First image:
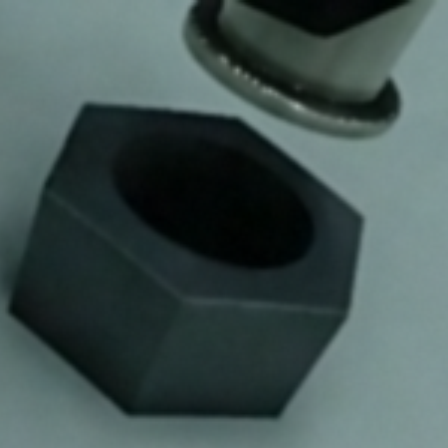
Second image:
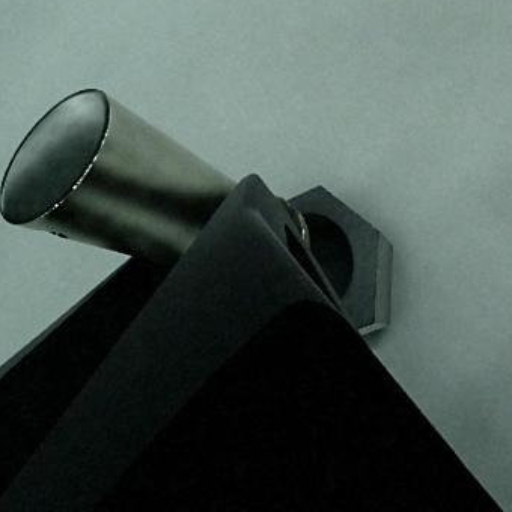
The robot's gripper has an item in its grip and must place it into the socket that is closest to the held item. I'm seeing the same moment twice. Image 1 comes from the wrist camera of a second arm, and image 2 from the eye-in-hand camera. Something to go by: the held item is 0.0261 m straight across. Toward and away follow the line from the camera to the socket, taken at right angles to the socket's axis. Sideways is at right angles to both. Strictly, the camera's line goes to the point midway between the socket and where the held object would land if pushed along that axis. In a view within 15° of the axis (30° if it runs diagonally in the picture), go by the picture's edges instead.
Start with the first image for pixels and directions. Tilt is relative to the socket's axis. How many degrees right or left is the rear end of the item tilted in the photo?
2° right.

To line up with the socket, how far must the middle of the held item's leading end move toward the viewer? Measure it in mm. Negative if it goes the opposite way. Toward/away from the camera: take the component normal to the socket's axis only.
+4.8

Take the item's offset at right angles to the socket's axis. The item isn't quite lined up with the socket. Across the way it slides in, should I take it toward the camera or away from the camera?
toward
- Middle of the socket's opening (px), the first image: (215, 196)
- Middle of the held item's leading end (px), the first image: (288, 71)
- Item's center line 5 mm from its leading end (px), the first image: (304, 42)
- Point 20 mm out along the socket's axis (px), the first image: (267, 85)
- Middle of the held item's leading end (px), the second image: (264, 246)
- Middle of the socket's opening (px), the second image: (309, 259)
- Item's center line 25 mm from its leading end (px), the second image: (212, 222)
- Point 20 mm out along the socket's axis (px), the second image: (282, 247)
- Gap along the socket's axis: 20.6 mm
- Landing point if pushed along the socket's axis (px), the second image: (293, 258)
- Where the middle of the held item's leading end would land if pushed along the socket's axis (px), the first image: (234, 184)

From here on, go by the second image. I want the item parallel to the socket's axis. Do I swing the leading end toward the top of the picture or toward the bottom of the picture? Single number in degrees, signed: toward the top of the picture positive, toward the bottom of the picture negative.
+1

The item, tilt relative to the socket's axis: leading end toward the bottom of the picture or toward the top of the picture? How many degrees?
1° down
